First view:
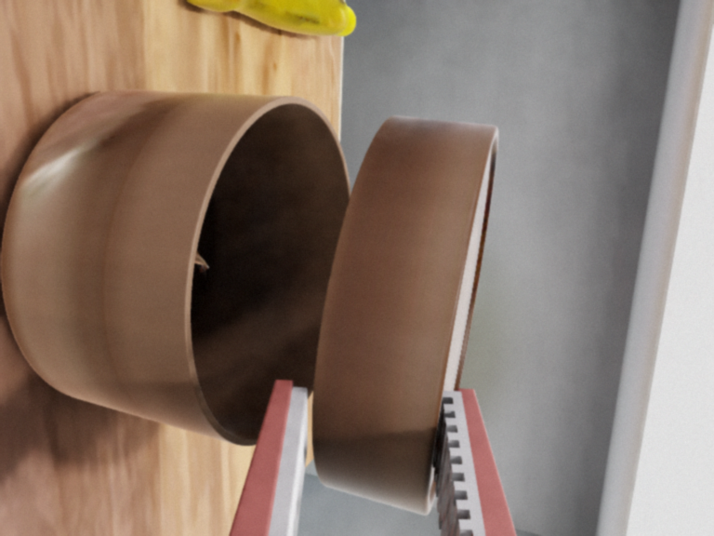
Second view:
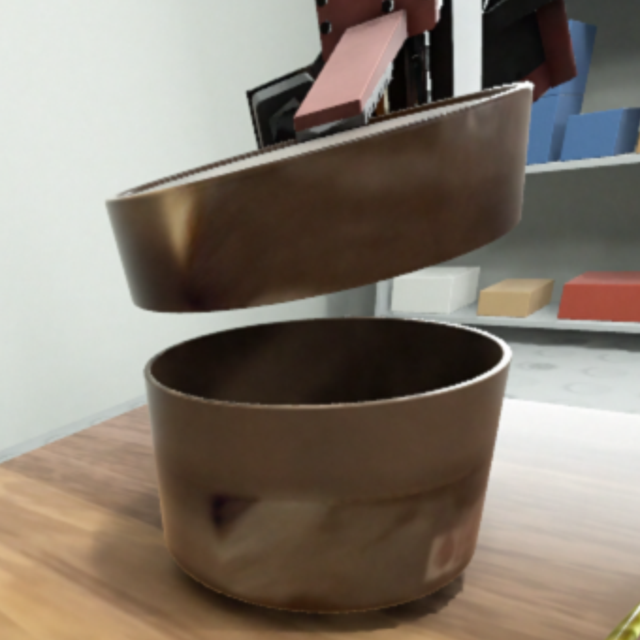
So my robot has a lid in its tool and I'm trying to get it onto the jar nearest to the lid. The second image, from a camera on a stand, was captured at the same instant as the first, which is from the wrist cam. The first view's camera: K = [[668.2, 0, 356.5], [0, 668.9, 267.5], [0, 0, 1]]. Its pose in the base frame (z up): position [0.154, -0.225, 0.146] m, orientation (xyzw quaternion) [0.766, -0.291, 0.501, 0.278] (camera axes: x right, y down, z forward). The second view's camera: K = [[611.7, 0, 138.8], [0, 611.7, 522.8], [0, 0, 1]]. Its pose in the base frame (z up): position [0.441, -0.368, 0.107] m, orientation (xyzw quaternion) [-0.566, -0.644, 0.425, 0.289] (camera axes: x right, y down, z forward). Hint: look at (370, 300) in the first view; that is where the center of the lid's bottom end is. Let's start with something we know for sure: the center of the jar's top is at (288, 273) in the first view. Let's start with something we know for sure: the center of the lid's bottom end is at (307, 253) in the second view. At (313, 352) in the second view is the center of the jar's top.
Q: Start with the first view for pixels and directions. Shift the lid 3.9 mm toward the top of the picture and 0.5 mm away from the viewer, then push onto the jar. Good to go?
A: No. Tilt the lid's tail end 8° toward the viewer, pivoting on its leading end. Then make that move, and push it straight on.

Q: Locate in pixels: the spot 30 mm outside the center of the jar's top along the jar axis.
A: (389, 288)

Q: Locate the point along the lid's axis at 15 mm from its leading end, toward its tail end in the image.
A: (425, 310)

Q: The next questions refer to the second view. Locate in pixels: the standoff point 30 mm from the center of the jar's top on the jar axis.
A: (316, 235)

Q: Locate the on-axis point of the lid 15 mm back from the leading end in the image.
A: (301, 192)

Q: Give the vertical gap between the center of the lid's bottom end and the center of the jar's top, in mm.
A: 25.4 mm

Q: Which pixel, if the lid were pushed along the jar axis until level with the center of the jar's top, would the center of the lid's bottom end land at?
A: (306, 349)

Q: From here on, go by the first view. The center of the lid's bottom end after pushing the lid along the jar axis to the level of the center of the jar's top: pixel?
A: (285, 286)

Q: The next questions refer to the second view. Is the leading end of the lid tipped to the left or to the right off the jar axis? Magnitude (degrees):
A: Right, 7°

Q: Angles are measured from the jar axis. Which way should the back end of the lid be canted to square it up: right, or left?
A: It should be canted right.
